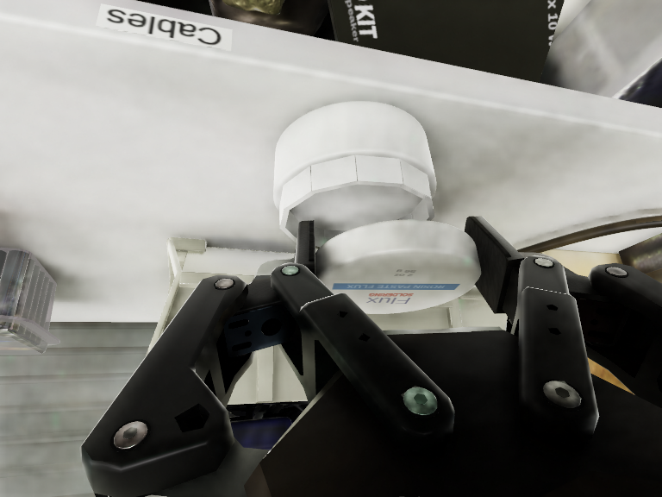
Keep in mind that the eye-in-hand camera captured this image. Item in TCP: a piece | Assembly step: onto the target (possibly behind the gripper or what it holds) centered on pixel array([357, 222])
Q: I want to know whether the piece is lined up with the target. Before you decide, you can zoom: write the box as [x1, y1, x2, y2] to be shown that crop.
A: [190, 10, 550, 370]
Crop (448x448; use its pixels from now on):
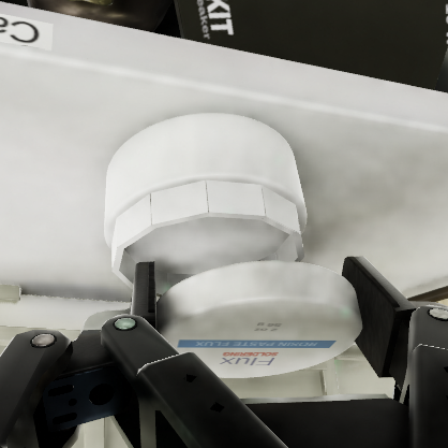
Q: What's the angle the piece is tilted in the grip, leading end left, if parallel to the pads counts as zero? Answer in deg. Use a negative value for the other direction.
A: 0
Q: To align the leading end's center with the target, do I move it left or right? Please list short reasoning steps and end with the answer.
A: Leading end at (251, 310), target at (208, 264)
Gap along the axis ≈ 9.6 mm
Pushed straight on, it lands at (248, 283)
Its miss has a component of 37.5 px right
Scale that way ≈ 3.21 px/mm
Offset = 37.5 / 3.21 = 11.7 mm
Answer: Left
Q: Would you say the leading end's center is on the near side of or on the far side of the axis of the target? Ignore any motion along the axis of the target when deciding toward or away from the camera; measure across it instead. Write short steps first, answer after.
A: Leading end at (251, 310), target at (208, 264)
Gap along the axis ≈ 9.6 mm
Pushed straight on, it lands at (248, 283)
Its miss has a component of 22.9 px to the far side
Scale that way ≈ 1.33 px/mm
Offset = 22.9 / 1.33 = 17.2 mm
Answer: Far side
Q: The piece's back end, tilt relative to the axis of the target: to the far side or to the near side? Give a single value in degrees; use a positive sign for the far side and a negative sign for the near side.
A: -5
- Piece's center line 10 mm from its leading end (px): (254, 339)
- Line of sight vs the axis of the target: 64°
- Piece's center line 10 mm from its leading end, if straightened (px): (255, 340)
